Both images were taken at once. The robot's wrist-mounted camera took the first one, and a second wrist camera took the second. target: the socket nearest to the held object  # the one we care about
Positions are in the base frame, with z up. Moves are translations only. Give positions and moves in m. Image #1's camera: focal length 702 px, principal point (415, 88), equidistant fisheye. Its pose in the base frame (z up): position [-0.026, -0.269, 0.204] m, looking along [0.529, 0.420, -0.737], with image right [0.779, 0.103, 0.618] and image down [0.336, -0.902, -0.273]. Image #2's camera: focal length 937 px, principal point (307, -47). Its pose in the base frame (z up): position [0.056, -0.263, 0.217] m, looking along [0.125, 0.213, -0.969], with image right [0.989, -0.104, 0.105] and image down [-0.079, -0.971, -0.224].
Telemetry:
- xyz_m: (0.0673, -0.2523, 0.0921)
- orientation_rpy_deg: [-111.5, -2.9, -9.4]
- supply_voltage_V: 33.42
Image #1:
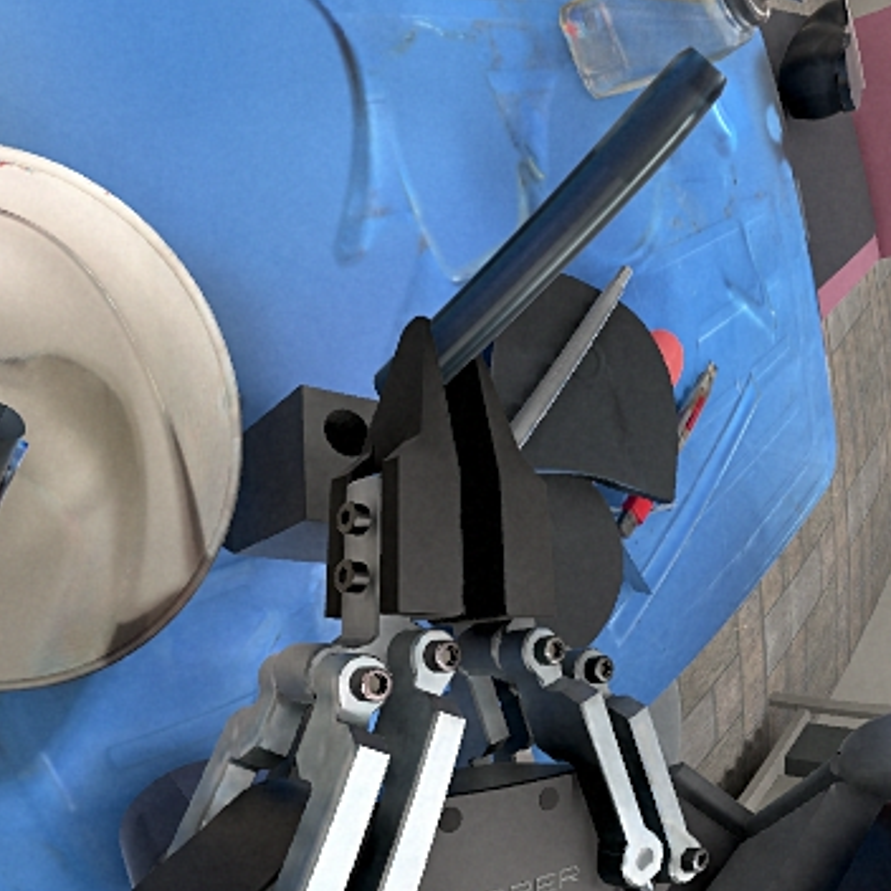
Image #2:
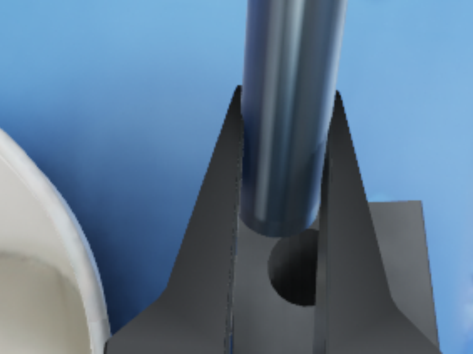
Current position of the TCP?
(0.0673, -0.2523, 0.0921)
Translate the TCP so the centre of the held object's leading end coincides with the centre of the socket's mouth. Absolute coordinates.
(0.0729, -0.2639, 0.0672)
